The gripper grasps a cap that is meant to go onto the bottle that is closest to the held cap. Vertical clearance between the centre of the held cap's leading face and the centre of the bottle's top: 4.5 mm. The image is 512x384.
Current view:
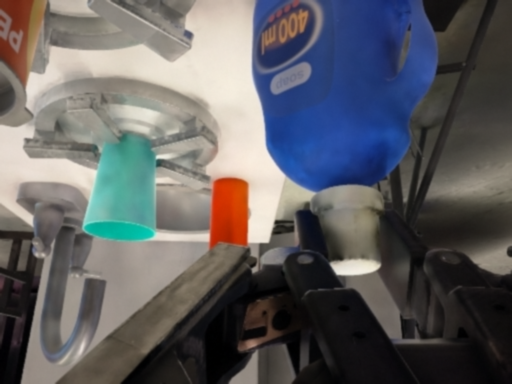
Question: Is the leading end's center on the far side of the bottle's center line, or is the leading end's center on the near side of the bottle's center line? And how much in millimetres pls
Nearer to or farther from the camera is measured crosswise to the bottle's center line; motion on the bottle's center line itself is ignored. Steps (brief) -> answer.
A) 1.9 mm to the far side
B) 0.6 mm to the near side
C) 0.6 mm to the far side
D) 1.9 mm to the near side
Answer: Leading end at [345, 200], bottle at [344, 190]
Gap along the axis ≈ 4.5 mm
Pushed straight on, it lands at [345, 188]
Its miss has a component of 1.9 px to the near side
Scale that way ≈ 1.02 px/mm
Offset = 1.9 / 1.02 = 1.9 mm
So: D

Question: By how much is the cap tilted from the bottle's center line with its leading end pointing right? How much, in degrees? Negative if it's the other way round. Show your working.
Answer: Leading end at [345, 200]
20 mm back along its center line: [350, 254]
If it were straight, that would be at [349, 255]
The difference has a component of 1.0 px right
At about 3.01 px/mm, that's 1.0 / 3.01 = 0.3 mm
Its tail end leans asin(0.3 / 20) = 1° that way, so its leading end points left
So: -1

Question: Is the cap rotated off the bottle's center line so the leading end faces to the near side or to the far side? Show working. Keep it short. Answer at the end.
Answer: If it were straight, the cap would be seen about 70° from end-on
It's seen about 66° from end-on
Its tail end leans 70 - 66 = 4° to the near side, so its leading end points to the far side
So: far side

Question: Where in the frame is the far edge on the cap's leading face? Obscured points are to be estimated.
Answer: [346, 213]

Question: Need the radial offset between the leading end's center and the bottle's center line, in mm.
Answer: 1.9
